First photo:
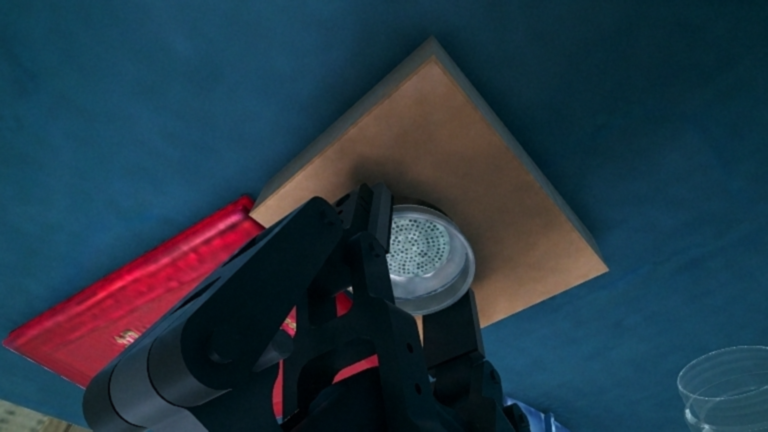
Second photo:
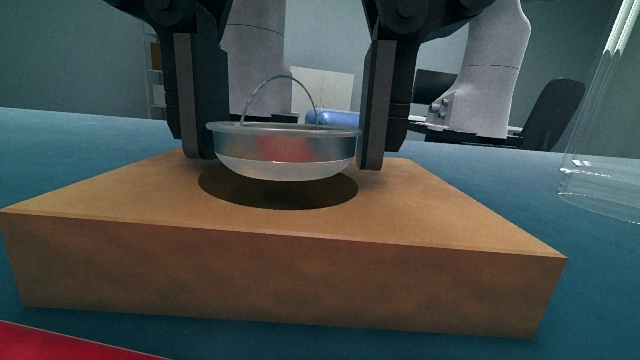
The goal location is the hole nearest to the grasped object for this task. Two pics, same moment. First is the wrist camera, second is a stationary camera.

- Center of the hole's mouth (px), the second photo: (282, 178)
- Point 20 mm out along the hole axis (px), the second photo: (286, 118)
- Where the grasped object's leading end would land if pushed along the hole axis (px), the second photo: (286, 174)

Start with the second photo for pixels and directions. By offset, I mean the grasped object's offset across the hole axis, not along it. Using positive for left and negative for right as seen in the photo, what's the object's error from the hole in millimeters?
-1.3 mm
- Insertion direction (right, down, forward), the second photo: [-0.10, 0.95, 0.29]

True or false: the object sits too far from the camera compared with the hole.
True

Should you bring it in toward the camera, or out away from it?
In toward the camera

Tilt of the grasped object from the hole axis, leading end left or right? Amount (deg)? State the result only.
Right, 3°

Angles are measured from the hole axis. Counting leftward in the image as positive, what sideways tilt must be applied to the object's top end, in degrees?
-3°
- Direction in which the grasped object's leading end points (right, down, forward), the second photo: [-0.05, 0.97, 0.24]
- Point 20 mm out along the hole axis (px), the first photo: (395, 281)
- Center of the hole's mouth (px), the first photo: (398, 246)
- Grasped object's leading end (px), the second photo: (286, 169)
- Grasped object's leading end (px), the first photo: (408, 245)

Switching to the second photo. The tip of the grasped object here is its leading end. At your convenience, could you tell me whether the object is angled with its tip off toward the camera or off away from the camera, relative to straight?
Toward

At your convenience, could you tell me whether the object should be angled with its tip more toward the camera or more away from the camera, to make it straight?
Away
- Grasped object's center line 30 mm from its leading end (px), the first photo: (406, 296)
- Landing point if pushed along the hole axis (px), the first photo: (408, 242)
